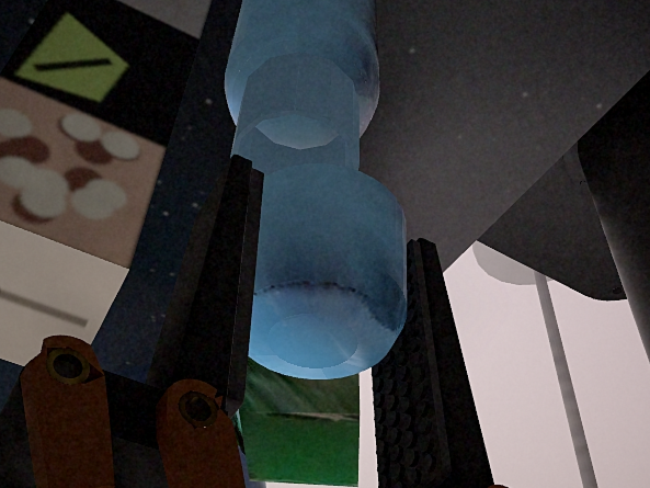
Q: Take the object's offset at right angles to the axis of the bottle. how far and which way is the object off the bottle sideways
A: 7.6 mm right
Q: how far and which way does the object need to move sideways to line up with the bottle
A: 7.6 mm left
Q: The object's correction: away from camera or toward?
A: Away from the camera.
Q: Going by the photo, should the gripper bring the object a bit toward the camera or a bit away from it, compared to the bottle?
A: A bit away from the camera, 2.3 mm.
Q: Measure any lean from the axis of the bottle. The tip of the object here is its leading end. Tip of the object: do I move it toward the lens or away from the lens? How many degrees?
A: Away from the lens, 5°
